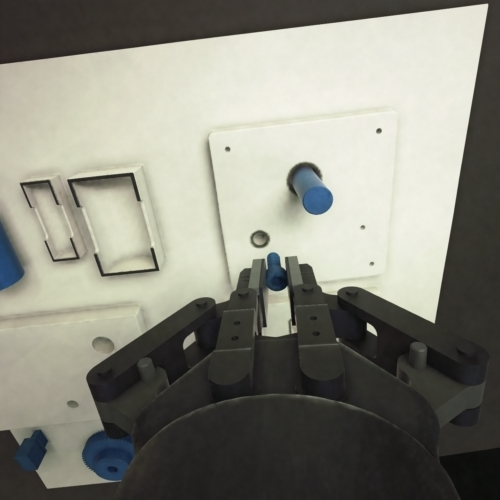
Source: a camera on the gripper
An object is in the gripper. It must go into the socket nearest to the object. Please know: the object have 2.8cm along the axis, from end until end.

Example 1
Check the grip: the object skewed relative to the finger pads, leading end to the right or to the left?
left

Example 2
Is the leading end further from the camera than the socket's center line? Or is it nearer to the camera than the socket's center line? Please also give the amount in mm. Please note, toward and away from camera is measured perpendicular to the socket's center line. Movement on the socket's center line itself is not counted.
further, 2.9 mm

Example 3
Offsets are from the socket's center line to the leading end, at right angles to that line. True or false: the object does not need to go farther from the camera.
True

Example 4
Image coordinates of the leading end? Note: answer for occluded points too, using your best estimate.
(273, 257)

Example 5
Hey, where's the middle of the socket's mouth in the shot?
(259, 239)

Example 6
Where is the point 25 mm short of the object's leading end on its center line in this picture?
(276, 279)

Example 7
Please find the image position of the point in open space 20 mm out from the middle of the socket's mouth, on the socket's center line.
(261, 253)

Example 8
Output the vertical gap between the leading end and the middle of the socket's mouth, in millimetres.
23.2 mm

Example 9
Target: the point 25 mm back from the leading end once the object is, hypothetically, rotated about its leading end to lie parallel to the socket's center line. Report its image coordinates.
(277, 279)

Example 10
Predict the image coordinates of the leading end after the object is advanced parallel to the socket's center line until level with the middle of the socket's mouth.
(270, 241)
